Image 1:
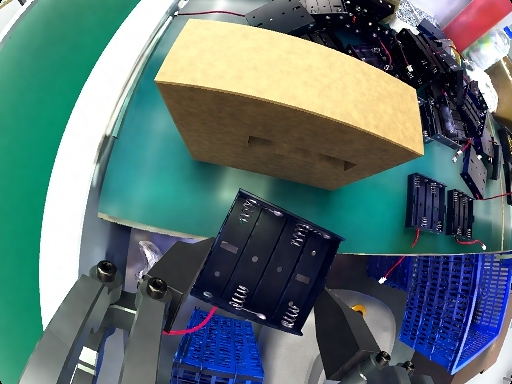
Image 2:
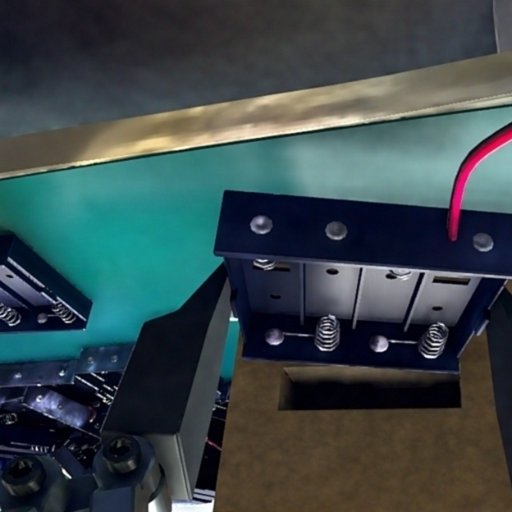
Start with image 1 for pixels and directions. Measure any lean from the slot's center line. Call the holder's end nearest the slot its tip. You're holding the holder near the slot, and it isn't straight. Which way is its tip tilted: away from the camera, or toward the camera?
away

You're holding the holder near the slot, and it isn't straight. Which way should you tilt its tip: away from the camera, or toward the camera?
toward

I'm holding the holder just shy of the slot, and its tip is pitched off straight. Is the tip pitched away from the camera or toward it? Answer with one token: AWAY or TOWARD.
AWAY

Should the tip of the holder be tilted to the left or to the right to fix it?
The tip should be tilted to the left.

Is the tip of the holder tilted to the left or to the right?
The tip is tilted to the right.

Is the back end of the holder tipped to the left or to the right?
left
